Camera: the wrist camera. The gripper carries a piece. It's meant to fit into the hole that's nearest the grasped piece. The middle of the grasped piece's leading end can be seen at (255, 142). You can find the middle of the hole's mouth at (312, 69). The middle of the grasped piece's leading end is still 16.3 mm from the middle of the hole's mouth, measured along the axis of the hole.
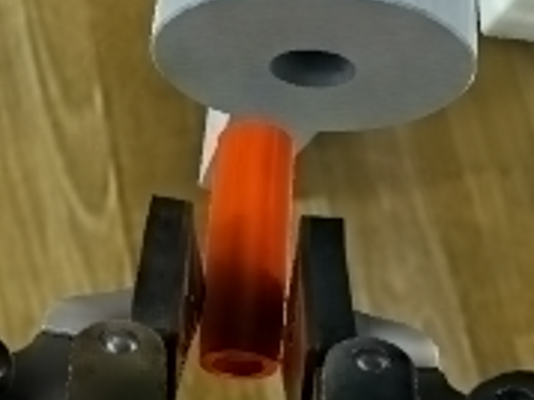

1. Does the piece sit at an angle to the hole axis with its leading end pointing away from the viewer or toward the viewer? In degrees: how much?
Away, 12°

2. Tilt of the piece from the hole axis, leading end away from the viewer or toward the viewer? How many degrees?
Away, 12°

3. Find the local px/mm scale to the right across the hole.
5.2

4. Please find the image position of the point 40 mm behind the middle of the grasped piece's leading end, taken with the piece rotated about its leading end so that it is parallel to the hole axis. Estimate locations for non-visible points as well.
(235, 348)

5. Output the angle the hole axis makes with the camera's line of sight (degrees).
64°

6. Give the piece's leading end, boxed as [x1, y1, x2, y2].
[217, 120, 294, 163]

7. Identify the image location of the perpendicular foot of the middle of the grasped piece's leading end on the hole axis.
(307, 146)

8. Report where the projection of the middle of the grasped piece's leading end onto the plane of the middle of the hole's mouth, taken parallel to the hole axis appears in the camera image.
(263, 66)

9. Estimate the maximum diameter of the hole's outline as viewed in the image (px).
87 px

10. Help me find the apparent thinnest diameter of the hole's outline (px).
38 px
